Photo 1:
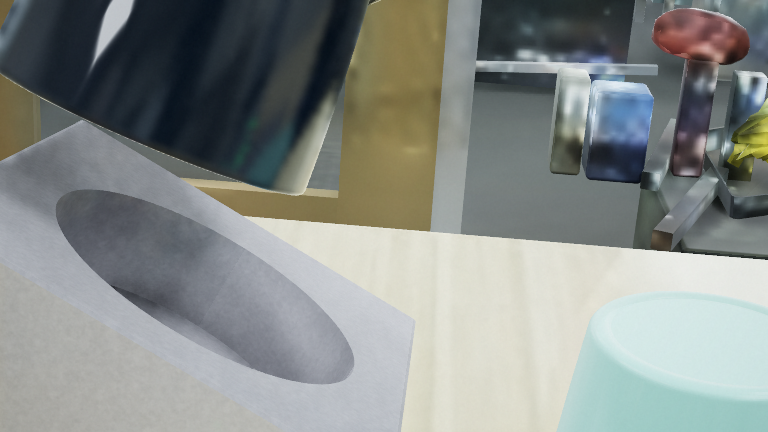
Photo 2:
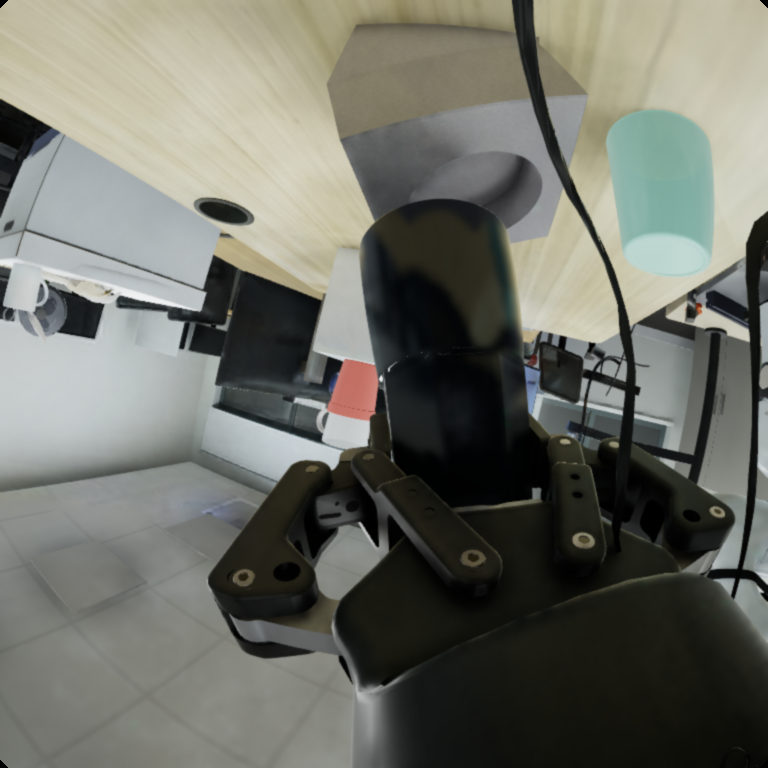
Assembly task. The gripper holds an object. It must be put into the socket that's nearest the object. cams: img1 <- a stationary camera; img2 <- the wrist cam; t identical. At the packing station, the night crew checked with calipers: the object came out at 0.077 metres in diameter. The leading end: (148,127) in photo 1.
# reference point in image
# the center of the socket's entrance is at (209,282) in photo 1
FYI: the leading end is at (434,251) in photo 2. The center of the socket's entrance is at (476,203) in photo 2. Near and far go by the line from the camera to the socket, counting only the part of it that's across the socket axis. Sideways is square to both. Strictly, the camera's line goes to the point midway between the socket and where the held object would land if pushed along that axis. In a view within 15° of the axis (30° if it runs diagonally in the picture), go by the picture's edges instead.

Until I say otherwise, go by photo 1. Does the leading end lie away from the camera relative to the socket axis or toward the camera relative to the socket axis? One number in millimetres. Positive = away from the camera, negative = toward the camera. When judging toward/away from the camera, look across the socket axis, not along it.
2.3
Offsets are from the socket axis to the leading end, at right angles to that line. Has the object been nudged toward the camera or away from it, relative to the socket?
Away from it
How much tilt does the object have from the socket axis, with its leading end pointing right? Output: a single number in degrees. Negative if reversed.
6.9
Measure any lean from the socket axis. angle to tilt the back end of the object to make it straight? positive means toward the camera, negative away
+7.8°
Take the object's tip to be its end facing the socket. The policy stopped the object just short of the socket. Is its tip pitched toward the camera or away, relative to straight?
Its tip is pitched toward the camera.
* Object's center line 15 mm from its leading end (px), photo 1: (174,67)
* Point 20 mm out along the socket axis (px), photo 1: (252,211)
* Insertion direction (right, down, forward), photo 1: [-0.52, 0.83, 0.21]
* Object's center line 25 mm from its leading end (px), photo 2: (440,292)
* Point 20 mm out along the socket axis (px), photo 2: (488,232)
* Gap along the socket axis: 24.3 mm
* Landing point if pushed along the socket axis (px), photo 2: (422,216)
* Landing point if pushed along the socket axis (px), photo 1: (98,215)
